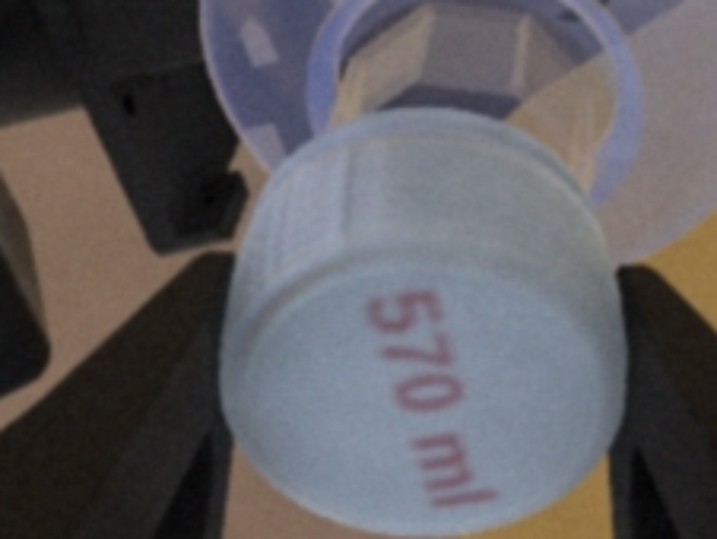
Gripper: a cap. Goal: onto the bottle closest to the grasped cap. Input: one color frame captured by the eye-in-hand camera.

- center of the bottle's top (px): [454, 192]
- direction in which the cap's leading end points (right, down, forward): [0.02, -0.46, 0.89]
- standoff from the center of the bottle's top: 10 mm
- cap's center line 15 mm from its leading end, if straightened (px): [401, 361]
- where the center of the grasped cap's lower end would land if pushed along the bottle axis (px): [436, 192]

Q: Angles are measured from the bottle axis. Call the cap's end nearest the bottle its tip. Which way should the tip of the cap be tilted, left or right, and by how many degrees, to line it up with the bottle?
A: Right, 7 degrees

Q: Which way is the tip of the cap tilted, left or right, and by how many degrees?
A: Left, 7 degrees

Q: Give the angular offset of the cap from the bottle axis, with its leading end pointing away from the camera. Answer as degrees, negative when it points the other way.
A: -3

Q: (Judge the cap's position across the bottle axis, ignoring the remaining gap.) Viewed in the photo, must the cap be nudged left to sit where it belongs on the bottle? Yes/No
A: No

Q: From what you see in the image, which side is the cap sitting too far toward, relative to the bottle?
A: The left
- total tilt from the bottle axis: 7 deg
